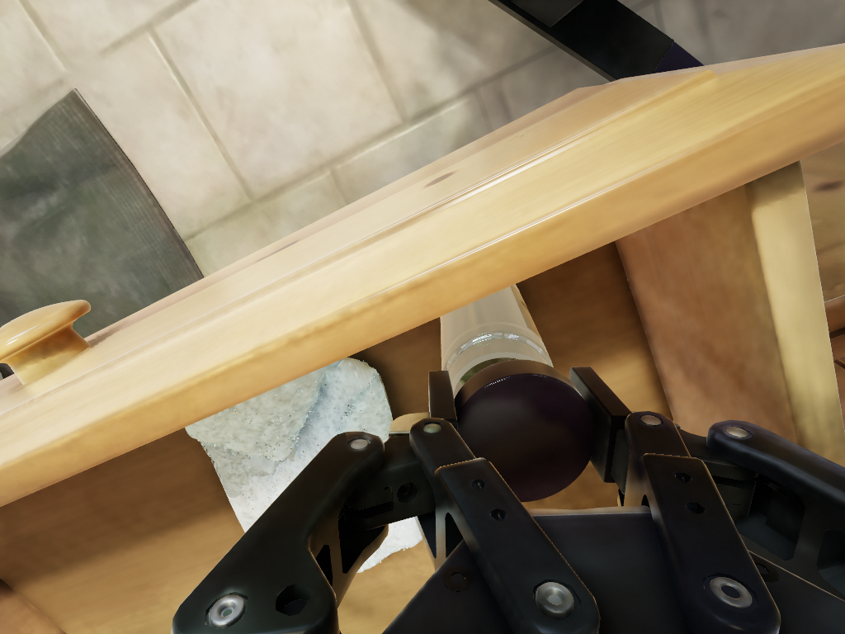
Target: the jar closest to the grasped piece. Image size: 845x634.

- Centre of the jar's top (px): [502, 401]
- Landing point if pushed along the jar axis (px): [511, 403]
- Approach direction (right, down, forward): [0.04, -0.40, 0.92]
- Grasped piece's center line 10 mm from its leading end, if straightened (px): [520, 441]
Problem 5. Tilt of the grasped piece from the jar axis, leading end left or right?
Left
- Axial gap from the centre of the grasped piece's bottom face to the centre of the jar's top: 11 mm
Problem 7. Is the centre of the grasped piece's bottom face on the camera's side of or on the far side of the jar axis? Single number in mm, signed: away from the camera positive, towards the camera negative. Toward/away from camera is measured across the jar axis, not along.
2
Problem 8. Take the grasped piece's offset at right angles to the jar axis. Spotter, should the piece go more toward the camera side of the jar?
Yes
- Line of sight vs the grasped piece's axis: 31°
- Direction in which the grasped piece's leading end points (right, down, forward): [-0.01, -0.28, 0.96]
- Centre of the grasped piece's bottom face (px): [515, 422]
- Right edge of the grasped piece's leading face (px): [582, 406]
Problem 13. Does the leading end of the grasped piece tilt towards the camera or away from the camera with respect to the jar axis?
Away
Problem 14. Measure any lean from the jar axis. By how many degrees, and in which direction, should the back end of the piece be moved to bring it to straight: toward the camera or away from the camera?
7°, away from the camera
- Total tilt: 8°
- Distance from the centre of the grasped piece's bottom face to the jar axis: 3 mm
